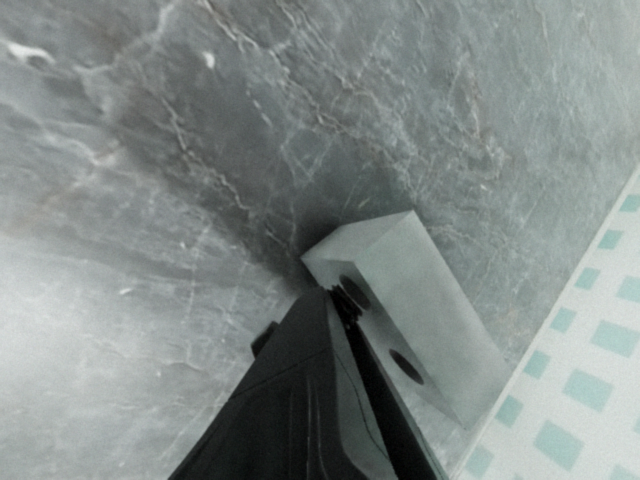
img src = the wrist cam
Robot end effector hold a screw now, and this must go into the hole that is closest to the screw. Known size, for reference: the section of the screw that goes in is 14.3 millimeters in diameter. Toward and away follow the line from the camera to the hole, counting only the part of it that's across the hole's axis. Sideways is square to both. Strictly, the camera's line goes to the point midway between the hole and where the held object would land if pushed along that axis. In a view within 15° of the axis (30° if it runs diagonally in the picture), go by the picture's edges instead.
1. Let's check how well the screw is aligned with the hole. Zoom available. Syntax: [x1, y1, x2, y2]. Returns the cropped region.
[310, 230, 410, 330]
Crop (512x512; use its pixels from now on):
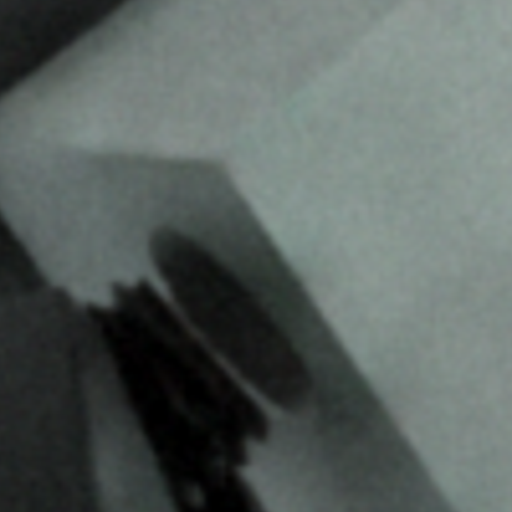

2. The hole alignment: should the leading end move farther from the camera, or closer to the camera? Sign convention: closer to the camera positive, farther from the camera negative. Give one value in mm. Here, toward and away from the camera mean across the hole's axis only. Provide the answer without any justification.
-2

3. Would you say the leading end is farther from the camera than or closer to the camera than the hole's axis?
Closer

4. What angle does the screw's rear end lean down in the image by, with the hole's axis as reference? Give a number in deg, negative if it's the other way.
0

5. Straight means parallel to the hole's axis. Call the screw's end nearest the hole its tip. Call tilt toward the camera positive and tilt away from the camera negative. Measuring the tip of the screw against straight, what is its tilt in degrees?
+15°

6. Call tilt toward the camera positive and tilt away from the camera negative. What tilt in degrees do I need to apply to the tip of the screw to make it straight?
-15°
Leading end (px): (208, 348)
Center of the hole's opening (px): (229, 321)
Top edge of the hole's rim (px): (150, 230)
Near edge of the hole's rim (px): (255, 298)
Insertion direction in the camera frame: [0.76, -0.58, 0.29]
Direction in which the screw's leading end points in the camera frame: [0.75, -0.66, 0.04]
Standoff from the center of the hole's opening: 3 mm
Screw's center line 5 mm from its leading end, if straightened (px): (151, 399)
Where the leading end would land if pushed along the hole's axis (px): (240, 320)
